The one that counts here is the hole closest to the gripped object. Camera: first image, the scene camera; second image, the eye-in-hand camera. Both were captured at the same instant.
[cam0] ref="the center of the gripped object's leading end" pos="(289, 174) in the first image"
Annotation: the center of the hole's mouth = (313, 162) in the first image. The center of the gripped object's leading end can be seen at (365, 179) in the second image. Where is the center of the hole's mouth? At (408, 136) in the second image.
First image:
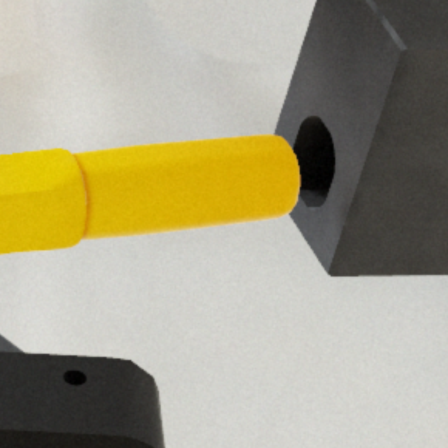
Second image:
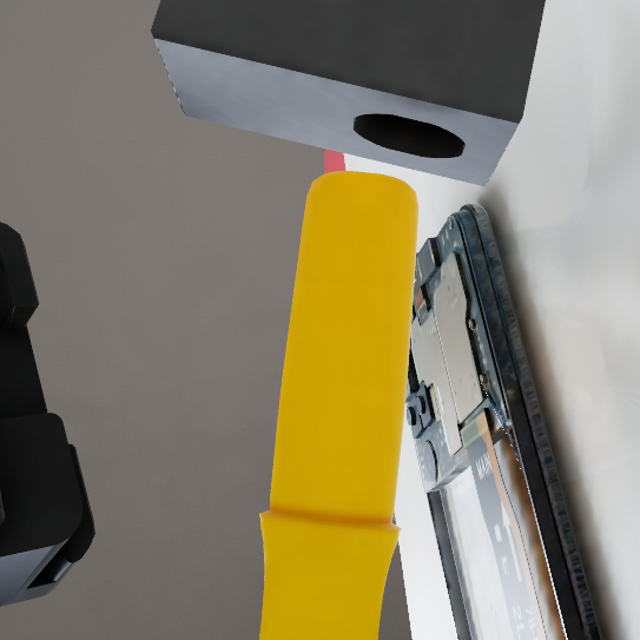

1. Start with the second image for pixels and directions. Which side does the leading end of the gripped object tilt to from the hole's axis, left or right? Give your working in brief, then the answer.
Leading end at (365, 179)
30 mm back along its center line: (332, 509)
If it were straight, that would be at (286, 501)
The difference has a component of 46.9 px right
At about 11.36 px/mm, that's 46.9 / 11.36 = 4.1 mm
Its rear end leans asin(4.1 / 30) = 8° that way, so its leading end points left
So: Left

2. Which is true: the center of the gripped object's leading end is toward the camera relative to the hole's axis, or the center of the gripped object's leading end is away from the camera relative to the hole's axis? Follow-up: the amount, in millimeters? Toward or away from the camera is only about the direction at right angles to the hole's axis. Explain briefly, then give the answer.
The second image: leading end at (365, 179), hole at (408, 136)
The first image: leading end at (289, 174), hole at (313, 162)
Let g be the gap along the axis, d the offset away from the second image's camera, and s the offset to the right in the second image
s ≈ -3.3 mm
In the second image it looks 5.0 mm out along the axis: 0.95 g + 0.3 d = 5.0
In the first image it looks 1.6 mm across the axis (down is positive): -0.58 d + 0.81 s = 1.6
Solving: g = 7.6 mm, d = -7.4 mm
So: Toward, 7.4 mm

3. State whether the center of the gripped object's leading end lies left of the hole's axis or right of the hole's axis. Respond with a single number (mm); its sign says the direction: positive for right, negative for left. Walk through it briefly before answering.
Leading end at (365, 179), hole at (408, 136)
Gap along the axis ≈ 7.6 mm
Pushed straight in, it lands at (382, 107)
Its miss has a component of 31.8 px left
Scale that way ≈ 9.73 px/mm
Offset = 31.8 / 9.73 = 3.3 mm
So: -3.3
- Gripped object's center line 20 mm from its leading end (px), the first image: (148, 189)
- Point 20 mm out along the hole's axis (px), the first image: (179, 162)
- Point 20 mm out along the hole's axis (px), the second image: (364, 323)
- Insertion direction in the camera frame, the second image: [0.23, -0.91, 0.34]
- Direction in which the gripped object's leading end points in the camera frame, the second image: [0.10, -0.94, 0.32]
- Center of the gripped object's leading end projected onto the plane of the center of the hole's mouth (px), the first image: (340, 174)
